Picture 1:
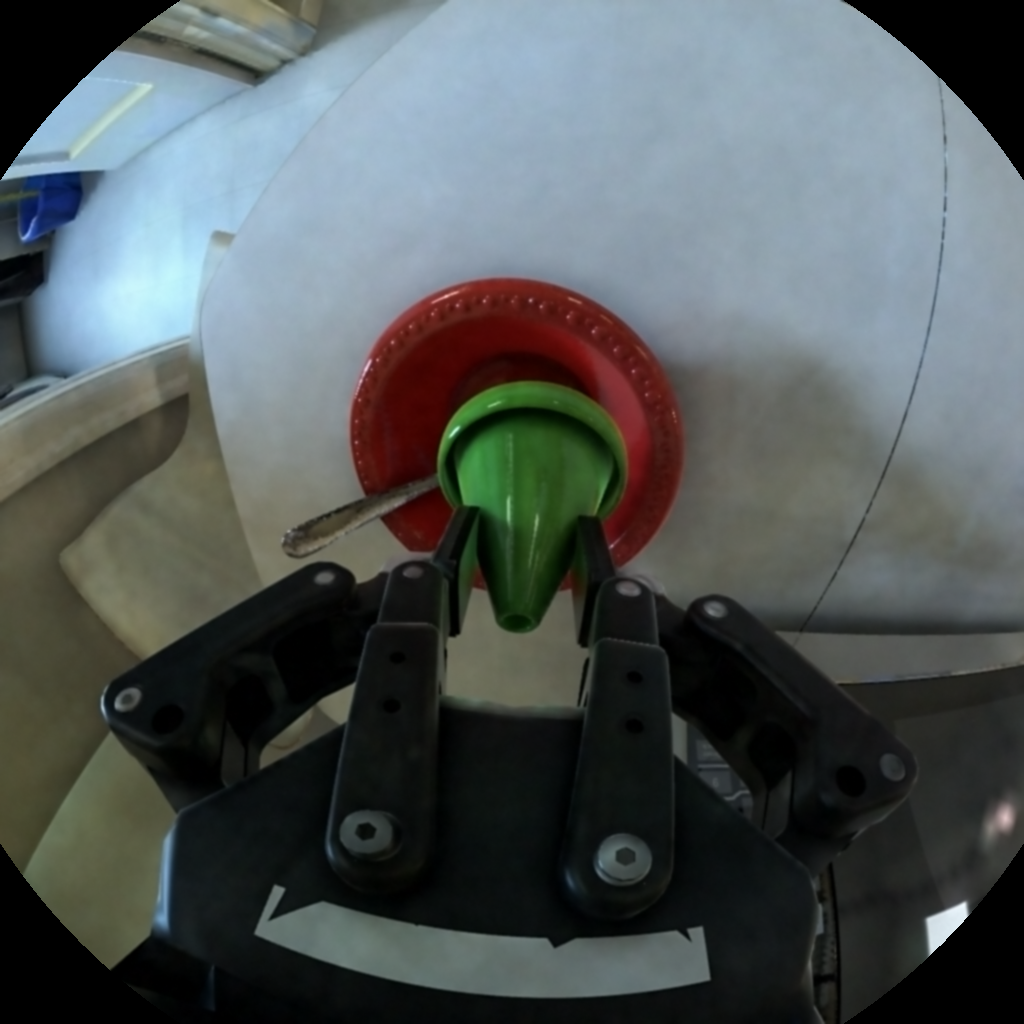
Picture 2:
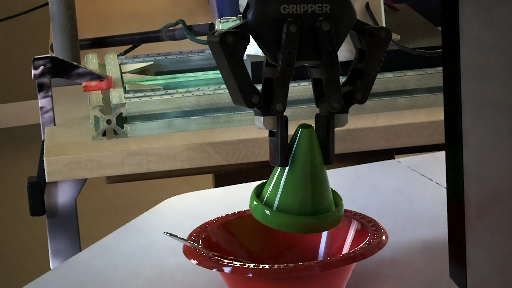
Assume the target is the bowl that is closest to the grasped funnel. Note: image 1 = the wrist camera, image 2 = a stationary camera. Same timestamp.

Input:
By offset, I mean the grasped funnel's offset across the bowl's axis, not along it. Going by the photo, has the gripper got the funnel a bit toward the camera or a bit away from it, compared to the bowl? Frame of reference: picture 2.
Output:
A bit away from the camera, 14 mm.
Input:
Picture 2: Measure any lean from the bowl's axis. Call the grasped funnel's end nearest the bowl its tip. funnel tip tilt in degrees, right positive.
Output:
-9.5
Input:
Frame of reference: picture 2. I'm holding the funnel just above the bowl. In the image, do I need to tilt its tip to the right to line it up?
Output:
Yes
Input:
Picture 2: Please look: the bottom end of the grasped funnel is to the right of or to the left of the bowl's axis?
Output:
Right
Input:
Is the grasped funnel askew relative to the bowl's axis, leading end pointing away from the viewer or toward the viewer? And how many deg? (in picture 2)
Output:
Away, 9.8°
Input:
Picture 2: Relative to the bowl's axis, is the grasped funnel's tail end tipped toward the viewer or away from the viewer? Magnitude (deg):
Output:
Toward, 9.8°
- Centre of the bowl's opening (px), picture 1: (503, 467)
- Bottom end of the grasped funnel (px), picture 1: (533, 462)
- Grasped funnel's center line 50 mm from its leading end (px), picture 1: (524, 566)
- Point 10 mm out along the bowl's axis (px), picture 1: (498, 477)
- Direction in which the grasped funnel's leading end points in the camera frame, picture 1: [0.09, -0.70, 0.71]
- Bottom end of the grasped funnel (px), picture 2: (295, 212)
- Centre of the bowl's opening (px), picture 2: (284, 234)
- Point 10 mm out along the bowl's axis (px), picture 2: (283, 221)
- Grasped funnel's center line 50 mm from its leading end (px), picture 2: (303, 151)
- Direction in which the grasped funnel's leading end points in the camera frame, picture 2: [-0.10, 0.90, 0.42]
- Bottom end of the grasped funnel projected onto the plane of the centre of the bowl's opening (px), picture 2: (296, 227)
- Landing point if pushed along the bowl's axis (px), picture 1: (537, 450)
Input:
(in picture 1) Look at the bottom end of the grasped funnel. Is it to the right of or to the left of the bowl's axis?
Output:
Right
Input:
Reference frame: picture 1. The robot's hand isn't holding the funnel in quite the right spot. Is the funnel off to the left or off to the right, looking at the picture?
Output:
It's off to the right.
